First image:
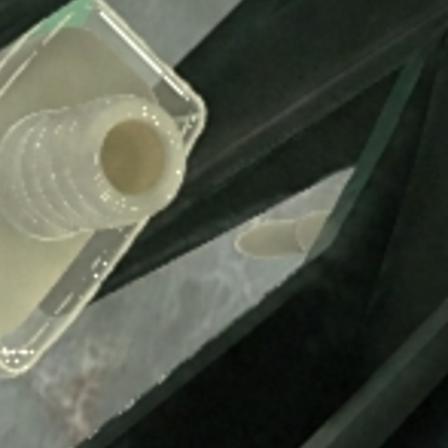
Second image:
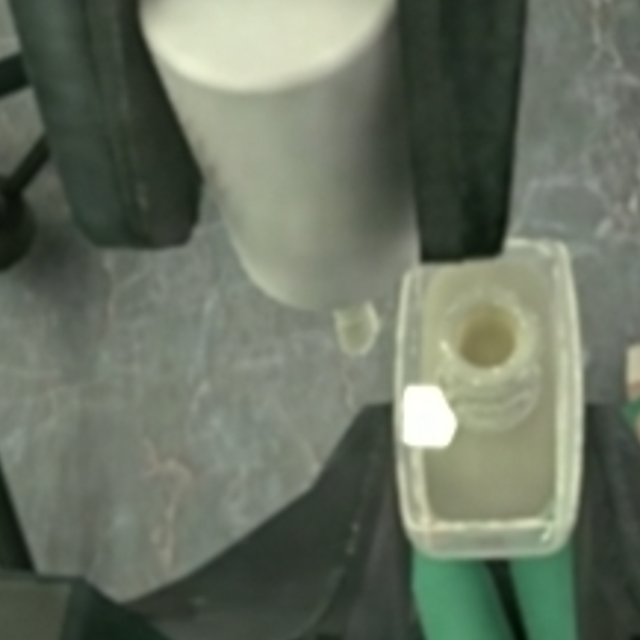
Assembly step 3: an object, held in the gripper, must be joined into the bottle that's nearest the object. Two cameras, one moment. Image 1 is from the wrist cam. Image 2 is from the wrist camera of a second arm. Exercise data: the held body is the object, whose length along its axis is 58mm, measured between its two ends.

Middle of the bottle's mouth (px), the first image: [135, 156]
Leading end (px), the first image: [246, 243]
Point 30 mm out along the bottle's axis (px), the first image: [364, 104]
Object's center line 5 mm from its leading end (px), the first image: [278, 239]
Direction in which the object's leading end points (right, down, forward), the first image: [-0.48, 0.05, 0.87]
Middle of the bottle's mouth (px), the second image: [486, 335]
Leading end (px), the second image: [361, 344]
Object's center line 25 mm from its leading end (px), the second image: [333, 234]
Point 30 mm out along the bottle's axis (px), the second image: [476, 216]
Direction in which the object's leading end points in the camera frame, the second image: [-0.01, 0.39, 0.92]
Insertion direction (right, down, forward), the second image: [0.03, 0.34, 0.94]
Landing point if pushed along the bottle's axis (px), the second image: [363, 348]
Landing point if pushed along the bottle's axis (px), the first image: [236, 244]

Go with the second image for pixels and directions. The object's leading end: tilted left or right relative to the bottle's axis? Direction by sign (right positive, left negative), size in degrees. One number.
-3

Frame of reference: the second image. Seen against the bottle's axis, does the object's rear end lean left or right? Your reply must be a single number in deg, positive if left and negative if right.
-3

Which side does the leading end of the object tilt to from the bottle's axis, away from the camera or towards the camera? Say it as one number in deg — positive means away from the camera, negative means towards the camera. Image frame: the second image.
-3

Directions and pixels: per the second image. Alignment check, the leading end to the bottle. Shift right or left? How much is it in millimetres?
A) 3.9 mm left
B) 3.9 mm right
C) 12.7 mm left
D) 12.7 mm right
D

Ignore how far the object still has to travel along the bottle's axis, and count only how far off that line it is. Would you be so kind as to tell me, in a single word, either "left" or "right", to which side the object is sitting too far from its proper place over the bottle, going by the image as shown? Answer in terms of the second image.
left
